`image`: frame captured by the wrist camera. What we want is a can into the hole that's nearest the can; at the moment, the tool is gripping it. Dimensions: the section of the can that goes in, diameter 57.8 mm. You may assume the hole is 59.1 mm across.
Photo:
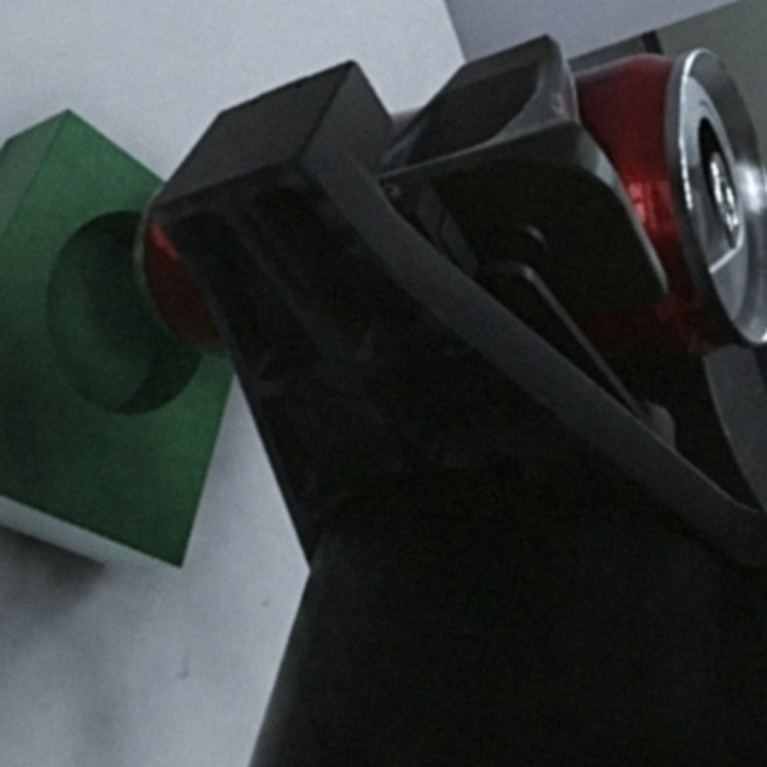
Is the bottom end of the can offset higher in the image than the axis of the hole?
Yes

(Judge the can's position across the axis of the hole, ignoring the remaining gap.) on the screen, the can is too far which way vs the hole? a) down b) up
b

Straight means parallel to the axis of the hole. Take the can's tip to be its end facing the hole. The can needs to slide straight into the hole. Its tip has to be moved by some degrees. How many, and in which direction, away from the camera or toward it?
4 degrees, toward the camera.

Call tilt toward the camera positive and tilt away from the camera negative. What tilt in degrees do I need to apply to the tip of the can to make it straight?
+4°

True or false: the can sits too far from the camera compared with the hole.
True
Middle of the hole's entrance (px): [134, 308]
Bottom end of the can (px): [206, 257]
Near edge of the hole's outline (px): [47, 332]
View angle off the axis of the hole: 38 degrees
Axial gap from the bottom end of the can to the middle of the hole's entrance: 1.85 cm
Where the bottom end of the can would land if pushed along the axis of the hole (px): [165, 268]
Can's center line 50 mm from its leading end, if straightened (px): [335, 222]
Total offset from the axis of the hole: 1.75 cm
